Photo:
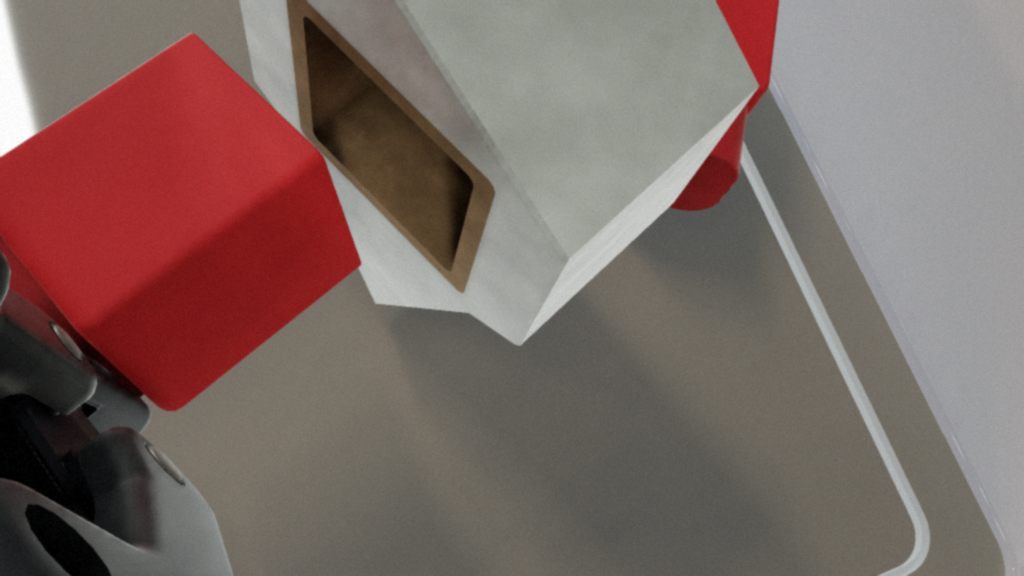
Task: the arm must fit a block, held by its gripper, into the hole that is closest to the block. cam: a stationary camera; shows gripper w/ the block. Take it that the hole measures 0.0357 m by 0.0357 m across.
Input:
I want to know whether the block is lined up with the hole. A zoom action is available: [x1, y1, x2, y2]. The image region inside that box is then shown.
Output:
[50, 0, 620, 570]
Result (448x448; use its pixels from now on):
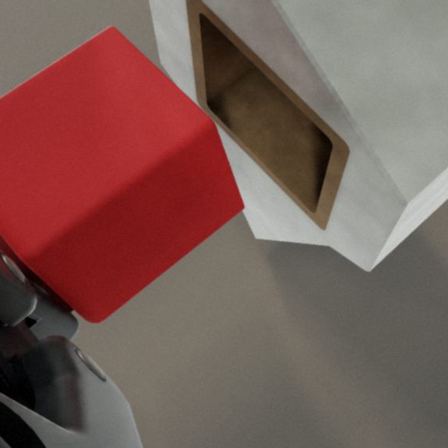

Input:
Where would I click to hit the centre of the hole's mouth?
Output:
(262, 122)

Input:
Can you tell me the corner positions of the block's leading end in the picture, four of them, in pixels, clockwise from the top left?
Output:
(109, 21), (215, 121), (246, 209), (157, 121)

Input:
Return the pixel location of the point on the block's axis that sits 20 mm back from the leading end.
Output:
(98, 182)

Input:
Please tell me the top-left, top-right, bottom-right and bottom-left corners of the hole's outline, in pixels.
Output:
(198, 9), (333, 142), (314, 215), (207, 106)

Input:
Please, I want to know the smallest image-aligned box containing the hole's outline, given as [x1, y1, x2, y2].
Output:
[198, 9, 333, 215]

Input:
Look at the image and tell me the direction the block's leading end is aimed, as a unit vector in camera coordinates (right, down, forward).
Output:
[0.72, -0.62, 0.30]

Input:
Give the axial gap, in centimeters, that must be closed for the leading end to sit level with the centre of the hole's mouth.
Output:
1.21 cm

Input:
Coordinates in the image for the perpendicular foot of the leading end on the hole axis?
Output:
(216, 157)

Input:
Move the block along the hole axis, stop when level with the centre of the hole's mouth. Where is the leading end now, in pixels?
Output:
(228, 87)

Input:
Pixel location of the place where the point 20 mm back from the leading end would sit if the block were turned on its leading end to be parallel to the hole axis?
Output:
(99, 182)

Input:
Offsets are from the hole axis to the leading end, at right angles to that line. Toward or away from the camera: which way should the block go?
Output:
Toward the camera

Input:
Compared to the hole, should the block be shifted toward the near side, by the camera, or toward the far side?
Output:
Toward the near side, 3.3 mm.

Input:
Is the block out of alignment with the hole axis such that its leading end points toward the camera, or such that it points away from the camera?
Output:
Toward

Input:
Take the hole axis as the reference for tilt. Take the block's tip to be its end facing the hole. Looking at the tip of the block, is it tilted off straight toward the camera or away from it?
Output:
Toward

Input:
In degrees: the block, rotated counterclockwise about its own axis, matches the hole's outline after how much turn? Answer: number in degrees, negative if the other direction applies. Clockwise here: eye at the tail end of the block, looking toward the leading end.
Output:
-12.1

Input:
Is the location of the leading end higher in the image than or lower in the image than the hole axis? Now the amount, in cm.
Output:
0.95 cm higher

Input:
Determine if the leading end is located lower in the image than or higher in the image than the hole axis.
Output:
Higher
